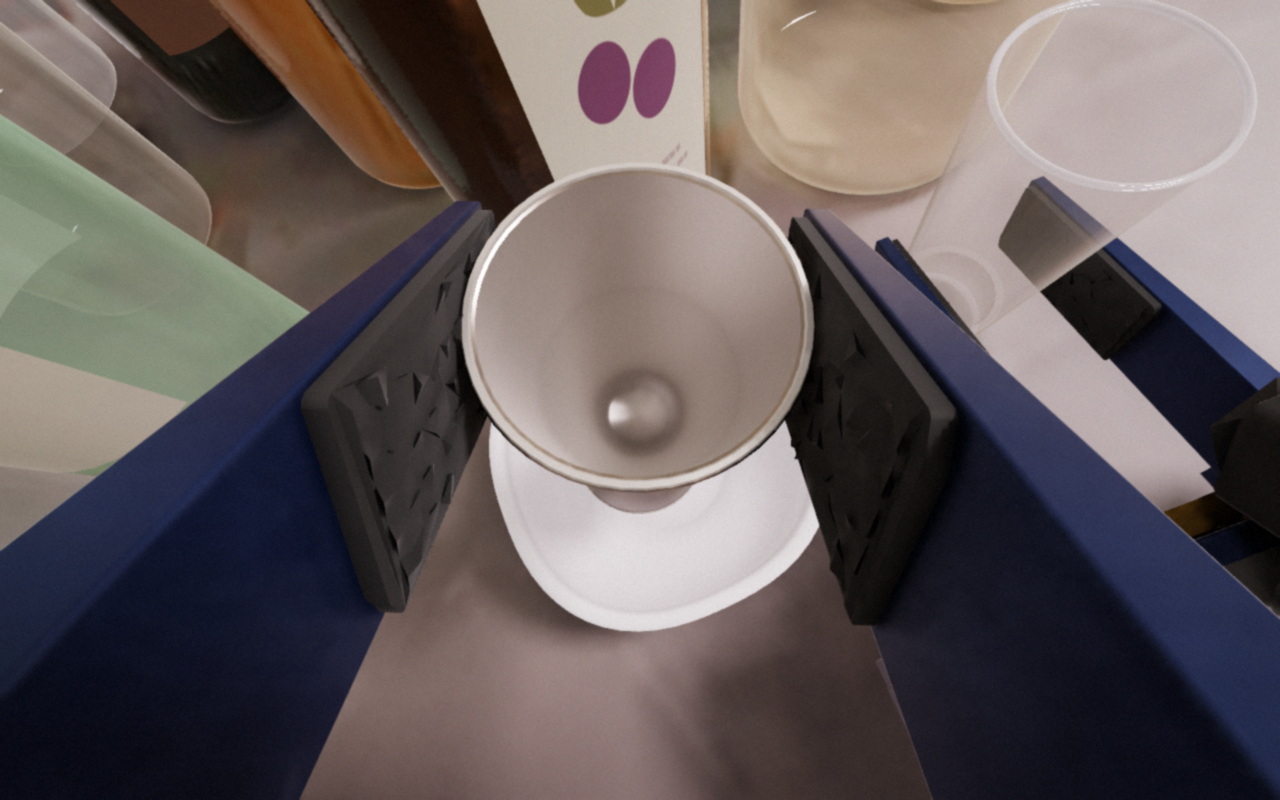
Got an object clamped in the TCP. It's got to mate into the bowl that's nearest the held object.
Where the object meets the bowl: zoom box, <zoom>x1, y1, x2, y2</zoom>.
<zoom>340, 200, 940, 800</zoom>
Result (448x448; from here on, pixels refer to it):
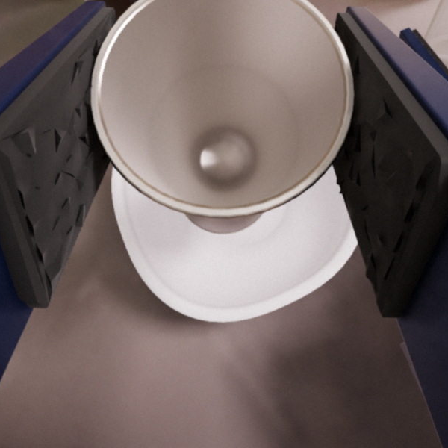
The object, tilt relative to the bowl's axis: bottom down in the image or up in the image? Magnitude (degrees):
up, 1 deg
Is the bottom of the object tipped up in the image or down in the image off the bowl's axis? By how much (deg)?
up, 1 deg
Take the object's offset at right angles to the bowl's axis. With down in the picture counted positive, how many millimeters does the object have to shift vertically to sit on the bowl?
-4.3 mm
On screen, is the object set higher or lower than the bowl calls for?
lower
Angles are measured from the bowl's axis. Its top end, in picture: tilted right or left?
right
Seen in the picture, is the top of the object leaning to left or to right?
right
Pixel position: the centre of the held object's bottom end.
x=223, y=185
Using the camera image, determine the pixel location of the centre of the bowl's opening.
x=232, y=184
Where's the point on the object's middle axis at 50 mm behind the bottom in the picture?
x=225, y=150
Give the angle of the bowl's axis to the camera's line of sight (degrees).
13 deg
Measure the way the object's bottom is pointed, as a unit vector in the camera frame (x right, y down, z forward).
[-0.01, 0.26, 0.97]
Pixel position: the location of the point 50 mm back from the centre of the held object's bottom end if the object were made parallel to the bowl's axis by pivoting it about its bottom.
x=197, y=146
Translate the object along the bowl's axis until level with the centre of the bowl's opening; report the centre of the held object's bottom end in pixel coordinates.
x=230, y=195
